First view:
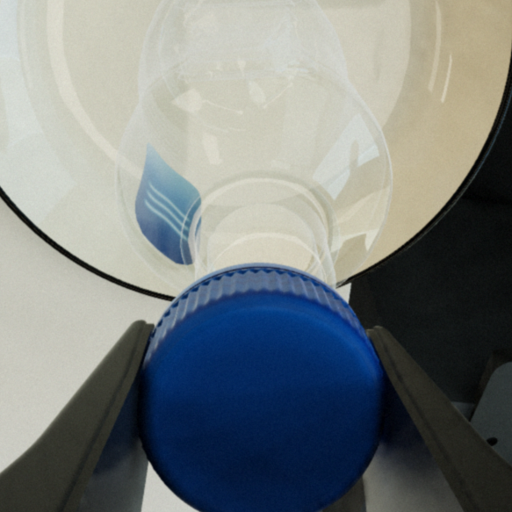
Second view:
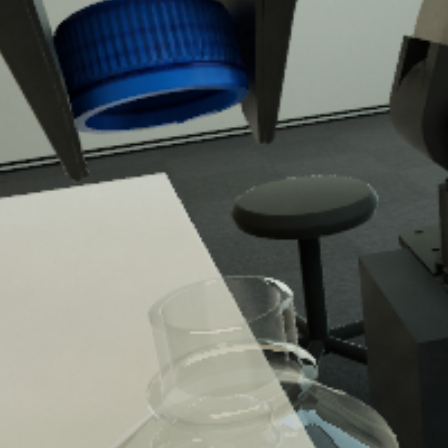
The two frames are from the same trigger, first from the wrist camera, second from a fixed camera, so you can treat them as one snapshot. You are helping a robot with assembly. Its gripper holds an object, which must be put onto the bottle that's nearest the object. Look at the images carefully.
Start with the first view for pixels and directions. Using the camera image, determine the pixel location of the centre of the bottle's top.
[265, 289]

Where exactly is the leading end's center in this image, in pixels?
[258, 371]

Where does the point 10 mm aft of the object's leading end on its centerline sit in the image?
[261, 398]

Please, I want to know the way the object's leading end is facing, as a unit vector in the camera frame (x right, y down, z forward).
[-0.07, -0.24, 0.97]

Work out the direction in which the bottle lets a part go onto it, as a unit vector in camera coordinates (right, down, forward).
[-0.09, -0.57, 0.82]

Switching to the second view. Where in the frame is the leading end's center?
[163, 110]

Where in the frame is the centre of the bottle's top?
[220, 301]

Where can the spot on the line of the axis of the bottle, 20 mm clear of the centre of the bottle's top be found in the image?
[204, 199]

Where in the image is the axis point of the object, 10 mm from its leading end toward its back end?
[149, 56]

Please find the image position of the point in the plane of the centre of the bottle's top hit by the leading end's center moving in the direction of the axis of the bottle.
[192, 288]

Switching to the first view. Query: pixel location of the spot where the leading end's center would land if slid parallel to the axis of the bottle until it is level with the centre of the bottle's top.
[248, 245]

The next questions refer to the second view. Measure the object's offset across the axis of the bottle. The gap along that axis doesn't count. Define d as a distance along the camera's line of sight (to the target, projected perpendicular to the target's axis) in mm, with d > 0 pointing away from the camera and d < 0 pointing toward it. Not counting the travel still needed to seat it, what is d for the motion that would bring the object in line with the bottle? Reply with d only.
-9

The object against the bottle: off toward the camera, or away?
away

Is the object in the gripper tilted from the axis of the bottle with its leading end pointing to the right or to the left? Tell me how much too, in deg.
4 deg right

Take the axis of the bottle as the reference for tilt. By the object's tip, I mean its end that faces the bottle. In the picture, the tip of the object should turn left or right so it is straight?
left

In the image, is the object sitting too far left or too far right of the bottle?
Left

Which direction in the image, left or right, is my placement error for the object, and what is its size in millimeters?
Left, 5 mm

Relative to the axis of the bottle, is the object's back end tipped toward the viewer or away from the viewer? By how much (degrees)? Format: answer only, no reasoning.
20 deg away

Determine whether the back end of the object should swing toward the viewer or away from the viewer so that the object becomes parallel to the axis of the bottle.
Toward
